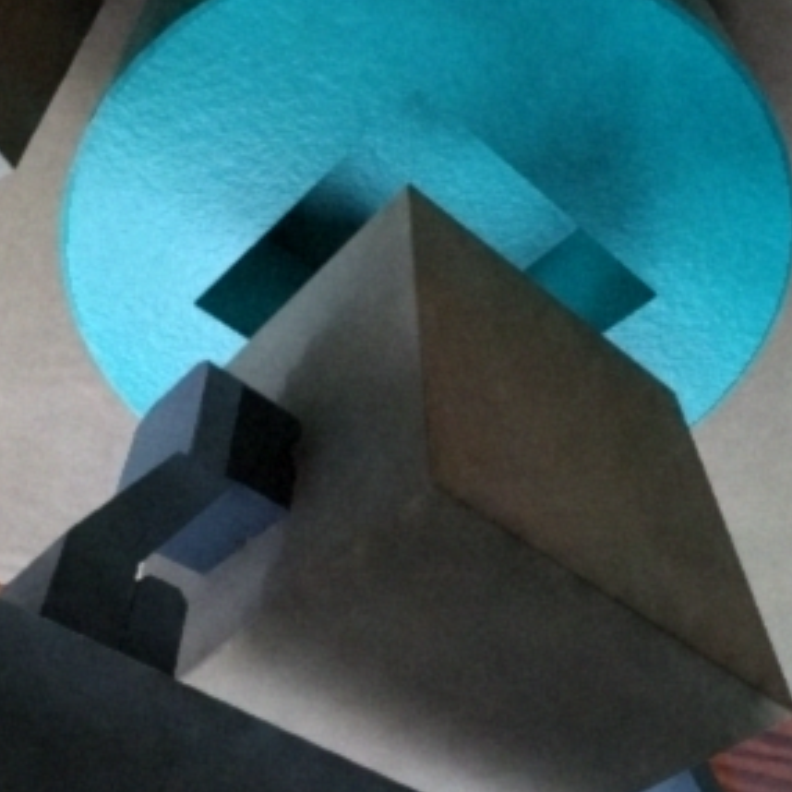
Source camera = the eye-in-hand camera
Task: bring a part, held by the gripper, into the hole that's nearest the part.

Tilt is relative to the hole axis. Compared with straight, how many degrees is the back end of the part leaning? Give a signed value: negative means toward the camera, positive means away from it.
-4°
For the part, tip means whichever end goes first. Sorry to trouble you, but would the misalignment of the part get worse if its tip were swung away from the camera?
Yes
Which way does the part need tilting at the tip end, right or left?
Right
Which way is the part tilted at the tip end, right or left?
Left
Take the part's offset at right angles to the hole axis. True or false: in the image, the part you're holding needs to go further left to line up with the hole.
False
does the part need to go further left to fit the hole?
no
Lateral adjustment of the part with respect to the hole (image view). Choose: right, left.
Right
